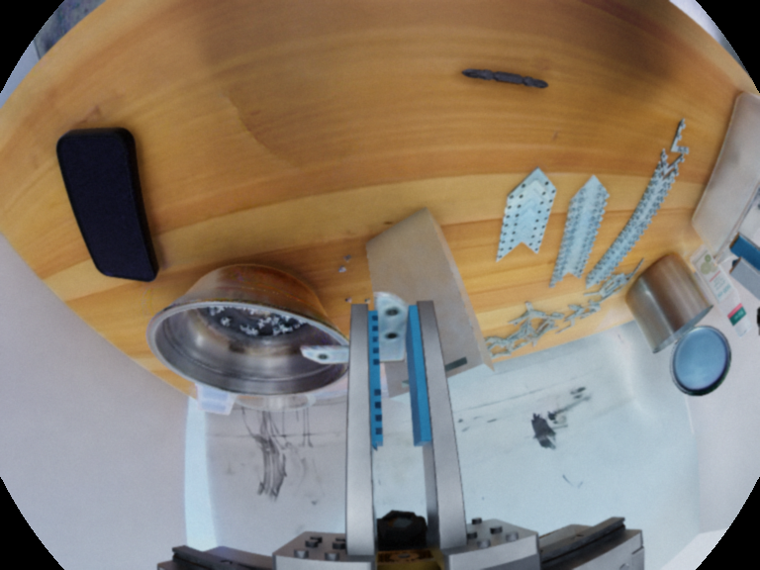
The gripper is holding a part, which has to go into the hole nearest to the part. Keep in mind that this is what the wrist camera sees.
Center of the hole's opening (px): [433, 373]
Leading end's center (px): [405, 360]
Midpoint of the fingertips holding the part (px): [391, 320]
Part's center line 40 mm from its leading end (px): [334, 325]
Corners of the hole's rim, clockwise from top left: [401, 381], [465, 356], [467, 363], [402, 388]
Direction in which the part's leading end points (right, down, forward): [0.72, 0.47, 0.52]
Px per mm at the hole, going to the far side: 1.6
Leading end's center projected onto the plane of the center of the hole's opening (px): [435, 375]
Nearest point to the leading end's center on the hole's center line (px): [402, 357]

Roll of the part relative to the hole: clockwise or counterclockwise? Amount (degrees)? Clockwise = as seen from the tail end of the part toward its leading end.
Clockwise, 1 deg

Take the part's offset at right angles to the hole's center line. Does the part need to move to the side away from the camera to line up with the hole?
Yes

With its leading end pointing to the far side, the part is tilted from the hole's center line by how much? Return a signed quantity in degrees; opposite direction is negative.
-13
